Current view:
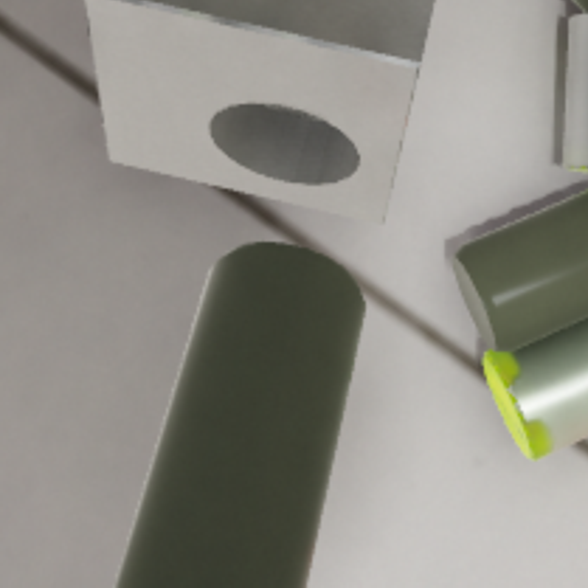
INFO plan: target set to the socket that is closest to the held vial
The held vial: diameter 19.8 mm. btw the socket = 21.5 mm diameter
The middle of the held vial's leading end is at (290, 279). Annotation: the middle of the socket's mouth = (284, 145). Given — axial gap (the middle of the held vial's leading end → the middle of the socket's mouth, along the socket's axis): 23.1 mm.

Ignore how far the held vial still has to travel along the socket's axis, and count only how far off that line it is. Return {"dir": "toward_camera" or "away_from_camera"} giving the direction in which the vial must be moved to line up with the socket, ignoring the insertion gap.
{"dir": "away_from_camera"}

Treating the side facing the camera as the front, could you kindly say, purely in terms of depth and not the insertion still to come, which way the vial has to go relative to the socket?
Toward the back

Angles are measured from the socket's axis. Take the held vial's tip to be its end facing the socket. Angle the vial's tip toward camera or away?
toward

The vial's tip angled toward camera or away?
away

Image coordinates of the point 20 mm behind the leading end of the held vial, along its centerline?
(251, 432)

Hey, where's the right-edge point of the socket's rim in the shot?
(359, 166)

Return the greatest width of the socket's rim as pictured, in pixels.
156 px

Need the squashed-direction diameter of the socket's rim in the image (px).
73 px

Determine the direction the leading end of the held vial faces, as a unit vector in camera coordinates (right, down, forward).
[0.19, -0.76, 0.63]

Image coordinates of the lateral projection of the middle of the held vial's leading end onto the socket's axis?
(241, 297)

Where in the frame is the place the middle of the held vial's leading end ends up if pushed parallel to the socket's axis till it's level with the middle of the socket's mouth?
(332, 122)
